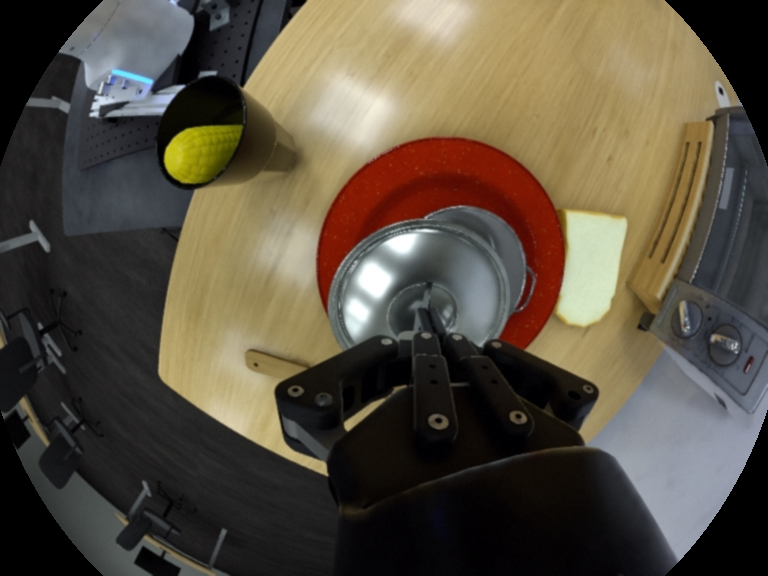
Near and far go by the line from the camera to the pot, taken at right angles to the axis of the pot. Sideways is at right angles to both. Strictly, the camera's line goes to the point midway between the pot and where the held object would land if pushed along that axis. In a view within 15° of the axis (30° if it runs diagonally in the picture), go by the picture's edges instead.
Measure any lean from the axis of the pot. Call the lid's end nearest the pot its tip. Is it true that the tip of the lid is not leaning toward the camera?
No
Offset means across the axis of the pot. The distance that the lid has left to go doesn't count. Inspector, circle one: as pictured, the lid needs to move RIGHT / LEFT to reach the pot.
Right
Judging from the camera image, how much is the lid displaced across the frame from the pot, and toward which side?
36.7 mm toward the left
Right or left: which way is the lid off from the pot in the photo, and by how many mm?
Left, 36.7 mm
